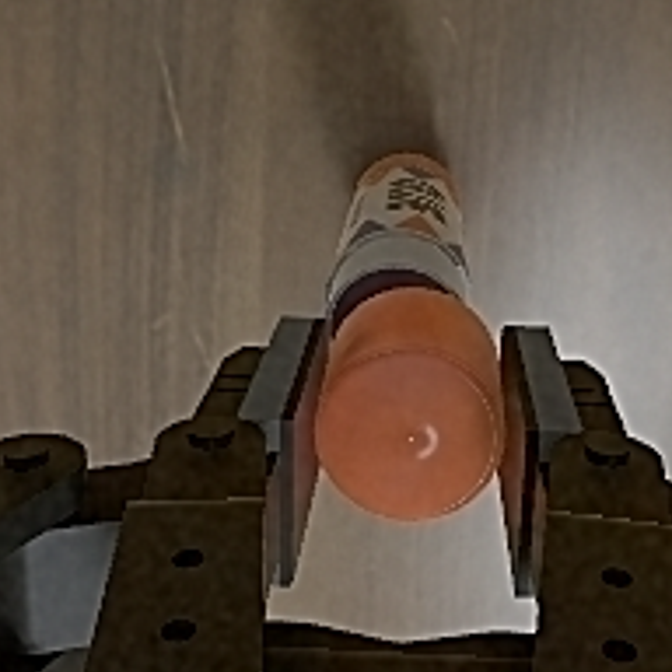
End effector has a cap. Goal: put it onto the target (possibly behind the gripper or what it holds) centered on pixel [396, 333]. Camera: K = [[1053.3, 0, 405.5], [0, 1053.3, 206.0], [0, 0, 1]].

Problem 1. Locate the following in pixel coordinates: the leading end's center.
(413, 368)
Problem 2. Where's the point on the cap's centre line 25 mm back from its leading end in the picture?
(409, 439)
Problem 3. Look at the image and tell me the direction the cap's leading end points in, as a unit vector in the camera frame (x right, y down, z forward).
[0.03, -0.23, 0.97]
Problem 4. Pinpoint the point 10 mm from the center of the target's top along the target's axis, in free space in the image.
(394, 355)
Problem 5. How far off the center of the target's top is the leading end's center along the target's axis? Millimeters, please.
10.2 mm
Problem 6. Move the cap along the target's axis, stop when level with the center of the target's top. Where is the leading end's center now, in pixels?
(414, 345)
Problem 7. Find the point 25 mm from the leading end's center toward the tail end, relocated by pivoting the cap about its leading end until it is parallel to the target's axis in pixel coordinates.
(411, 439)
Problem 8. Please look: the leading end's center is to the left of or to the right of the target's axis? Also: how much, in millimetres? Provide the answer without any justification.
Right, 3.2 mm
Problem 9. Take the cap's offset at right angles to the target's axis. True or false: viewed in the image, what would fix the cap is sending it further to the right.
False
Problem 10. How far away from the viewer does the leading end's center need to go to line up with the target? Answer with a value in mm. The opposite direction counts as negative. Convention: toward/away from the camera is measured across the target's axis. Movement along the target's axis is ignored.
-2.0
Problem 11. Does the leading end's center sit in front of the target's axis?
No
